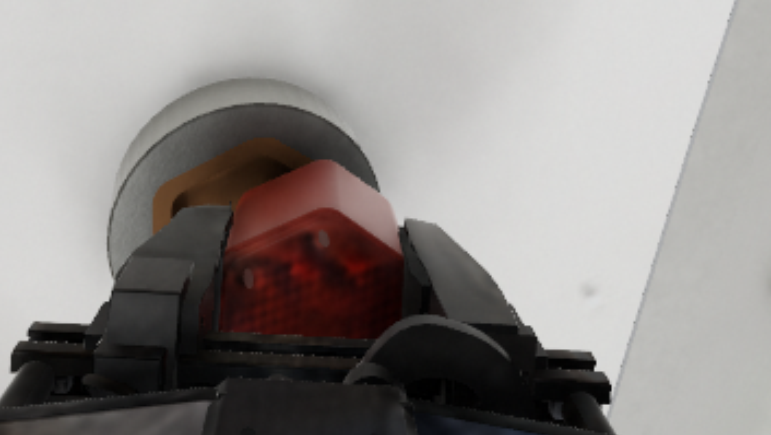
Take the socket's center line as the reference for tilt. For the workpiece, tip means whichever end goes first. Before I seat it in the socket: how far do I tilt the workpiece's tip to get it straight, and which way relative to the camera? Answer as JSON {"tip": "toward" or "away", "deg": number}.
{"tip": "toward", "deg": 16}
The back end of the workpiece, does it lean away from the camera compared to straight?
No
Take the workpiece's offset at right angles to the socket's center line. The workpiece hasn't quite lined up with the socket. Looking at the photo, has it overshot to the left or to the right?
It has overshot to the right.
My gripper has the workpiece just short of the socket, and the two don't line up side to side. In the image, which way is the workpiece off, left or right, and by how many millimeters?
Right, 15 mm
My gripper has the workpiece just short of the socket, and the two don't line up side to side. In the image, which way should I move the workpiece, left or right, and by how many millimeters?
Left, 15 mm
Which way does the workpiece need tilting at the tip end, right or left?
Left
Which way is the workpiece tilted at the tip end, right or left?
Right
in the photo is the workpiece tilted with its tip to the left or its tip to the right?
right
